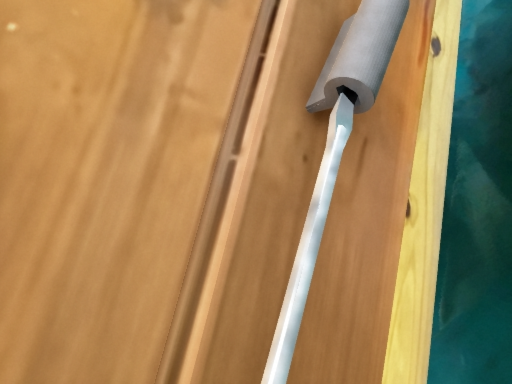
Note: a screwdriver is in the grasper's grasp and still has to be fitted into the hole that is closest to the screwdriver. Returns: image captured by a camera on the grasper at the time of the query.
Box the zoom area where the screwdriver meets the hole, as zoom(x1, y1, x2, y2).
zoom(300, 70, 400, 170)
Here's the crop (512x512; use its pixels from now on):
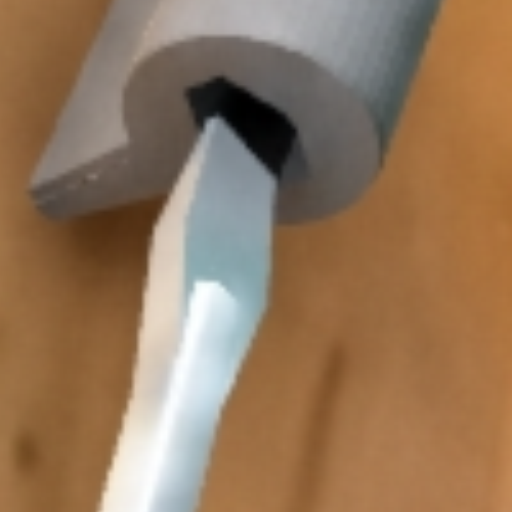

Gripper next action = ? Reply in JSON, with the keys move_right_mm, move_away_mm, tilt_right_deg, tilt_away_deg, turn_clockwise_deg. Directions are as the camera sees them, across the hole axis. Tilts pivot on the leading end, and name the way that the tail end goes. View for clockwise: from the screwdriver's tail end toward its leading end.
{"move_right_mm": 0.1, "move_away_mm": 0.7, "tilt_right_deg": -5, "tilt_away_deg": 6, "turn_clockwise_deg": 0}
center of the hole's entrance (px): (248, 134)
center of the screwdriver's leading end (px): (241, 149)
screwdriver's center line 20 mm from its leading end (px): (189, 351)
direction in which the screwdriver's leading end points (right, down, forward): [0.29, -0.80, 0.53]
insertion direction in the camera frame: [0.38, -0.82, 0.43]
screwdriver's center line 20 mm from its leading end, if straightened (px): (156, 360)
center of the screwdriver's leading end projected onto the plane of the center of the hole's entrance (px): (250, 128)
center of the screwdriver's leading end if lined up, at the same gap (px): (239, 155)
